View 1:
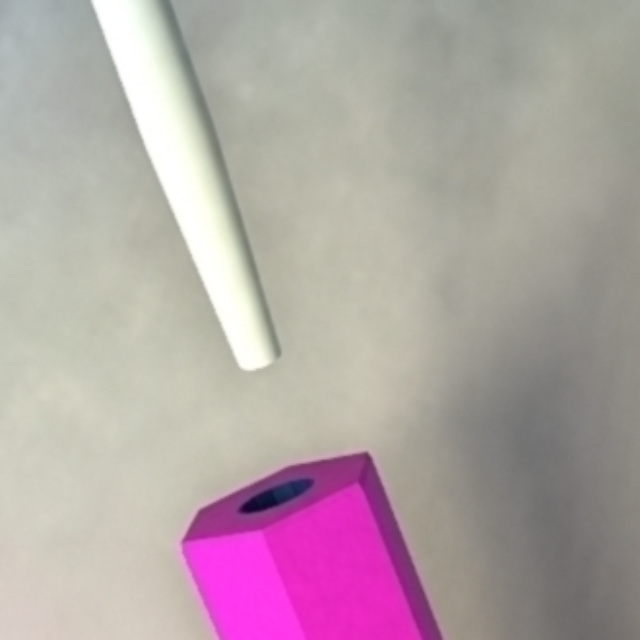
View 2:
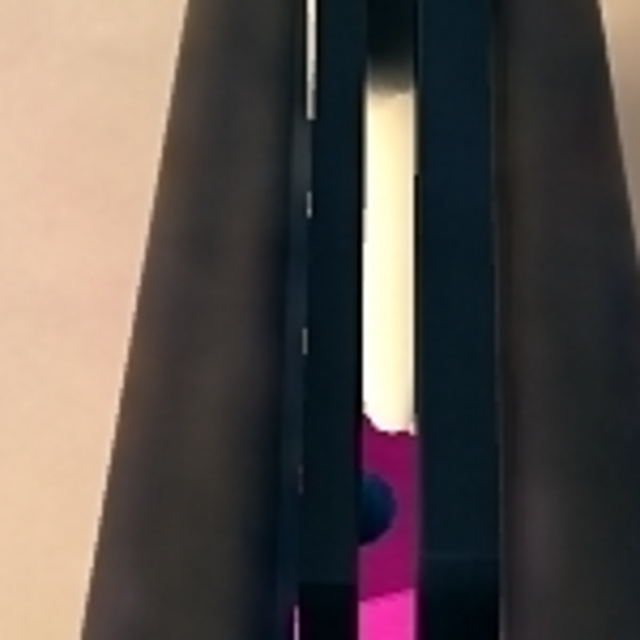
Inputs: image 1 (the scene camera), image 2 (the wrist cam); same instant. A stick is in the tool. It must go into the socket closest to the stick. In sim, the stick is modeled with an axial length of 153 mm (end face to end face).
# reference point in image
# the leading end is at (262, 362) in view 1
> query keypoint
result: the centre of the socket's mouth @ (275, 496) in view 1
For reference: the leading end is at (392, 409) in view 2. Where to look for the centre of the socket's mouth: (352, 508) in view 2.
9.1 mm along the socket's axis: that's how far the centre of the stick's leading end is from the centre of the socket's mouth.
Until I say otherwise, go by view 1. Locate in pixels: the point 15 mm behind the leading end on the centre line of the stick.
(194, 176)

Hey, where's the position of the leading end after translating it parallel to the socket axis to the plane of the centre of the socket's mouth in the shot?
(307, 476)

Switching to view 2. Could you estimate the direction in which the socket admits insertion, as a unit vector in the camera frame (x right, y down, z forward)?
[-0.01, 0.63, 0.77]

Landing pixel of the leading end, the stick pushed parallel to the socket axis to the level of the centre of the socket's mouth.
(394, 480)

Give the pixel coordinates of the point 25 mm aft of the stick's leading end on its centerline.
(393, 291)

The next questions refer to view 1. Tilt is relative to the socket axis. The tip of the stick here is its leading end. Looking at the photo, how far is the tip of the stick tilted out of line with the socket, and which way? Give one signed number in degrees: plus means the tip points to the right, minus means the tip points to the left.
-2°

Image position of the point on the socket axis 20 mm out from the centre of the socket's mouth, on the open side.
(170, 239)

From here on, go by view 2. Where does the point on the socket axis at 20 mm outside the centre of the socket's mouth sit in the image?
(343, 347)

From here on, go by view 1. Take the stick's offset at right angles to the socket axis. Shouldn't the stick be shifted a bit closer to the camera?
Yes

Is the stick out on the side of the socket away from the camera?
Yes

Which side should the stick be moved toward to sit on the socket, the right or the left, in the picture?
left

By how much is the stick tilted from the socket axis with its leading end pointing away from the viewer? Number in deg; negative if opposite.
15

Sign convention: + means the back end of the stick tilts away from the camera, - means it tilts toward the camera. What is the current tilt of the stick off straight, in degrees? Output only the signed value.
-15
